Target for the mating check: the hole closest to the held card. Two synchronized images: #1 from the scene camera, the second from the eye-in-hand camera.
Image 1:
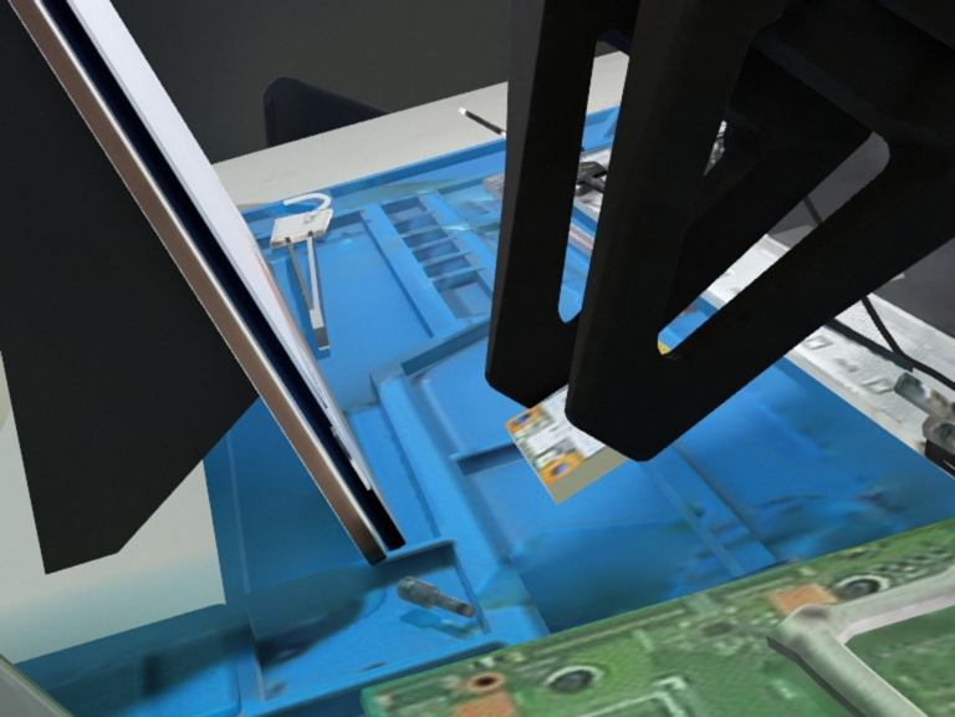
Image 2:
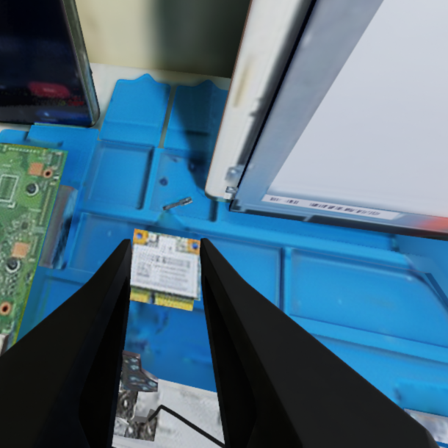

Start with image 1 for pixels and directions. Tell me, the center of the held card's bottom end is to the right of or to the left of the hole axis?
Right
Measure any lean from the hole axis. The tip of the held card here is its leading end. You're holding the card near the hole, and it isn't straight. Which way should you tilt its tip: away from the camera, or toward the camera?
toward
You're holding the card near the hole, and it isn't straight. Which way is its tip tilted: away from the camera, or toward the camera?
away
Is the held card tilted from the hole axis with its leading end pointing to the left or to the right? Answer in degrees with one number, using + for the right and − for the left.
+14
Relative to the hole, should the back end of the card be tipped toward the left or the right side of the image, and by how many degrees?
Toward the right side, 14 degrees
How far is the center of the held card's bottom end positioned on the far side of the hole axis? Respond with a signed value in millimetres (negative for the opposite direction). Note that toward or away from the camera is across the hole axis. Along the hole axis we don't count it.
-0.9
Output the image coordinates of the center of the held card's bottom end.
(611, 424)
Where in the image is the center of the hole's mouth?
(608, 545)
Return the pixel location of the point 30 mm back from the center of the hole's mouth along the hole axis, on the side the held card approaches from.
(567, 368)
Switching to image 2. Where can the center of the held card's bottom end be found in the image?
(164, 268)
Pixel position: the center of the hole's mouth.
(172, 258)
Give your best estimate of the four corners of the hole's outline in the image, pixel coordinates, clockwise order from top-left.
(81, 211), (282, 247), (281, 313), (65, 268)
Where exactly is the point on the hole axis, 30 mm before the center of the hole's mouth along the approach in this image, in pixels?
(168, 258)
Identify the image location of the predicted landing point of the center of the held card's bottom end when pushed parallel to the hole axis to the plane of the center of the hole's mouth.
(167, 266)
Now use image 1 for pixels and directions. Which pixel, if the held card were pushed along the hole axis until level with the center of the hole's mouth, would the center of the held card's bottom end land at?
(637, 541)
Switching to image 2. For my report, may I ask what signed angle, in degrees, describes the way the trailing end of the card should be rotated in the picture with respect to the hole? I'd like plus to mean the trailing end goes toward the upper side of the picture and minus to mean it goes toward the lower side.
-14°
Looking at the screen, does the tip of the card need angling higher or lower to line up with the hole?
Higher
